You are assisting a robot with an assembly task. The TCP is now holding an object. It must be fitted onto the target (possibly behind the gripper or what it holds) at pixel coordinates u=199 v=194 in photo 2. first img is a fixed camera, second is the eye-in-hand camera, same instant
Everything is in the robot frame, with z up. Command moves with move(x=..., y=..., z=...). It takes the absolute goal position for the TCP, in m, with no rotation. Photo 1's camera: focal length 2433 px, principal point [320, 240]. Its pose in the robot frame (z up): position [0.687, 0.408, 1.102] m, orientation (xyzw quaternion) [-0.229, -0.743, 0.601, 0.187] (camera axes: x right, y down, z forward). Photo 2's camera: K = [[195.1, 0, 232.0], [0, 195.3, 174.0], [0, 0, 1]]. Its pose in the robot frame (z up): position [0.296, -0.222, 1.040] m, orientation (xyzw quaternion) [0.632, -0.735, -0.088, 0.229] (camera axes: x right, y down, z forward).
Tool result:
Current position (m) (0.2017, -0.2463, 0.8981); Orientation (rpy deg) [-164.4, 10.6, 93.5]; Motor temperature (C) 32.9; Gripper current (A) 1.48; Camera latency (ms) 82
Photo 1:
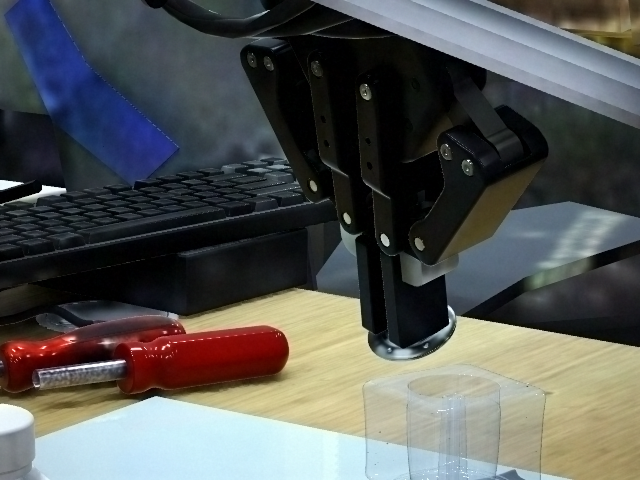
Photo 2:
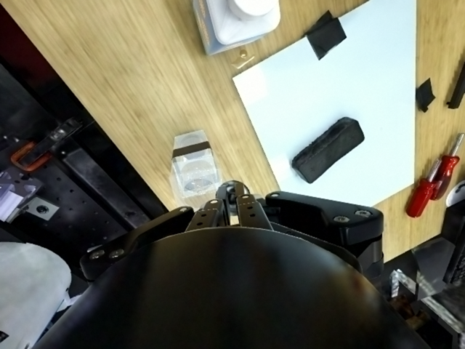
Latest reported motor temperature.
32.9 C
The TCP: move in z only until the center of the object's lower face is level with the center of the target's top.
move(x=0.2017, y=-0.2463, z=0.8852)
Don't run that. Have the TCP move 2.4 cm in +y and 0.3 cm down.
move(x=0.2017, y=-0.2223, z=0.8951)
